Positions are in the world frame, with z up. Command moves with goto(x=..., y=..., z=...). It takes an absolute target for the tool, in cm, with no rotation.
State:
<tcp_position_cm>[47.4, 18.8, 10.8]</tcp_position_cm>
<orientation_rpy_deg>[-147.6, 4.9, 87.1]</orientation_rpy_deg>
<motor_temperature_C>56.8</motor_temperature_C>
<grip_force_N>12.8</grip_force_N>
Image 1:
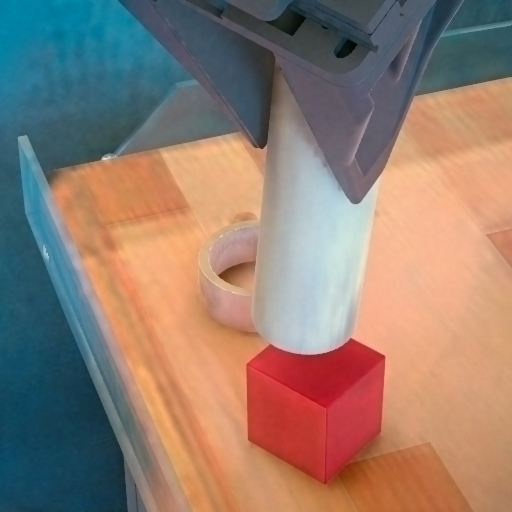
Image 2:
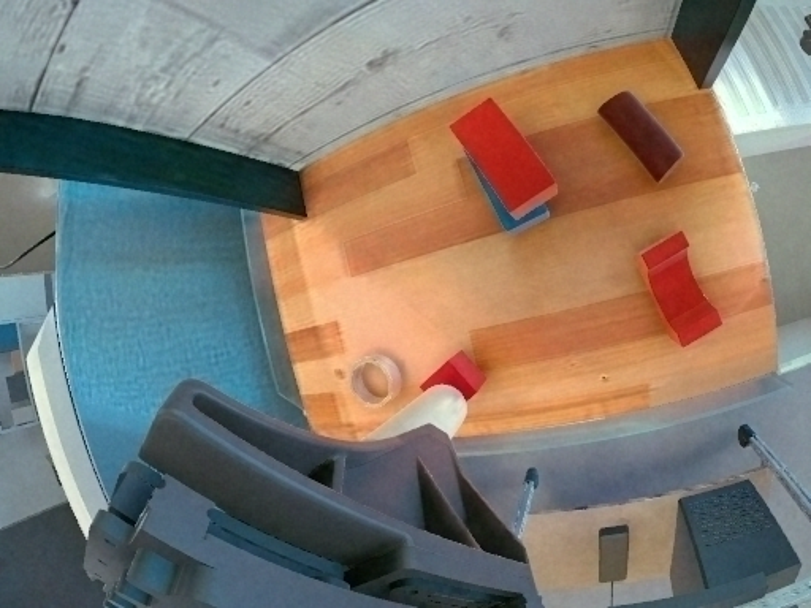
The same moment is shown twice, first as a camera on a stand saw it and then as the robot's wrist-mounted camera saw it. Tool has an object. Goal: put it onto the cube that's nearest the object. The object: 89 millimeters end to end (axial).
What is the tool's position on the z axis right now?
10.8 cm

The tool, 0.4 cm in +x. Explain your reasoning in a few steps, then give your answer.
Now at [47.4, 18.8, 10.8]
Move by [0.4, 0.0, 0.0]
x: 47.4 + 0.4 = 47.8
y: 18.8 + 0.0 = 18.8
z: 10.8 + 0.0 = 10.8
=> goto(x=47.8, y=18.8, z=10.8)
